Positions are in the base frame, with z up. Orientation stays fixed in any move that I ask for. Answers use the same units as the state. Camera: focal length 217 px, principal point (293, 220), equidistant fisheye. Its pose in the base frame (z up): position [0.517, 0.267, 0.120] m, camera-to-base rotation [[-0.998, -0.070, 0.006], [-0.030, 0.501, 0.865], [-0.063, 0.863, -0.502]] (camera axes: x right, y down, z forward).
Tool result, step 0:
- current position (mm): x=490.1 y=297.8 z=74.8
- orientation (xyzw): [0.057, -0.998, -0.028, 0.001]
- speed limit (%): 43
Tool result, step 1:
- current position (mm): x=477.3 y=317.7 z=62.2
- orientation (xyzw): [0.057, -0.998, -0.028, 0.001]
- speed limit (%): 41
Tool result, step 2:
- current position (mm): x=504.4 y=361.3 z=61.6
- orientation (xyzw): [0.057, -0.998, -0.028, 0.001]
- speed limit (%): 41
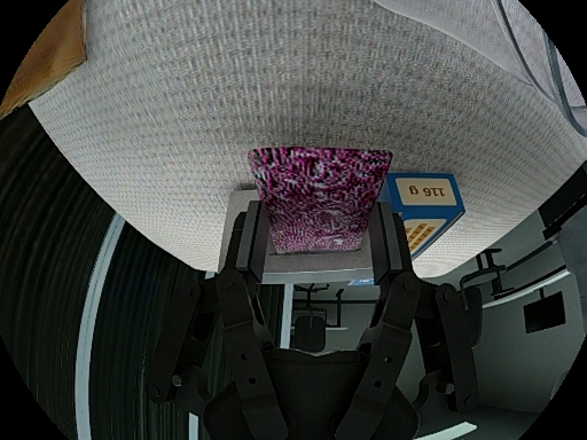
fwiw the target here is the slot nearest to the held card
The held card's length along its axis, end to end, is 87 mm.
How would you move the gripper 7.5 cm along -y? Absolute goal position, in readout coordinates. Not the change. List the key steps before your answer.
Now at x=504.4 y=361.3 z=61.6
Move by x=0.0 y=-75.0 z=0.0
x: 504.4 + 0.0 = 504.4
y: 361.3 - 75.0 = 286.3
z: 61.6 + 0.0 = 61.6
Answer: x=504.4 y=286.3 z=61.6
